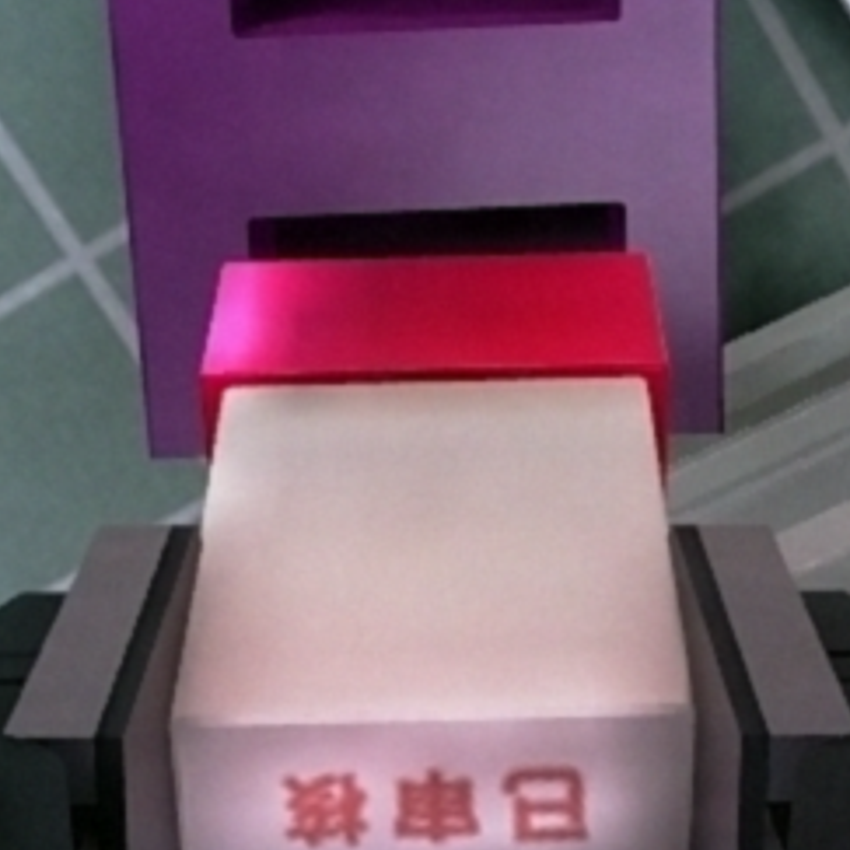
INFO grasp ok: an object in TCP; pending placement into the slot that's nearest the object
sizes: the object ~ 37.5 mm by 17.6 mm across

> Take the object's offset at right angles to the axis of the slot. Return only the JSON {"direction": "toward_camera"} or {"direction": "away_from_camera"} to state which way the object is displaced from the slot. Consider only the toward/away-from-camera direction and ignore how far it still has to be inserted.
{"direction": "toward_camera"}
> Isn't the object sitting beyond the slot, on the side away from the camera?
No
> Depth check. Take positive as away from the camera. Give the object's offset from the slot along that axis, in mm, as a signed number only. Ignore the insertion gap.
-7.2
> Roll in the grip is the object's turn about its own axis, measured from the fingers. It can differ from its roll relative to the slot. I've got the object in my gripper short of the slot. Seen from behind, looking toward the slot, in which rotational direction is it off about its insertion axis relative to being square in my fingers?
Counter-clockwise
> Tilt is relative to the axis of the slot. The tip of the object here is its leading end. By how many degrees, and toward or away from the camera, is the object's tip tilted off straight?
9 degrees, toward the camera.
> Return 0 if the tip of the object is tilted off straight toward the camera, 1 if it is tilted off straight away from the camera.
0
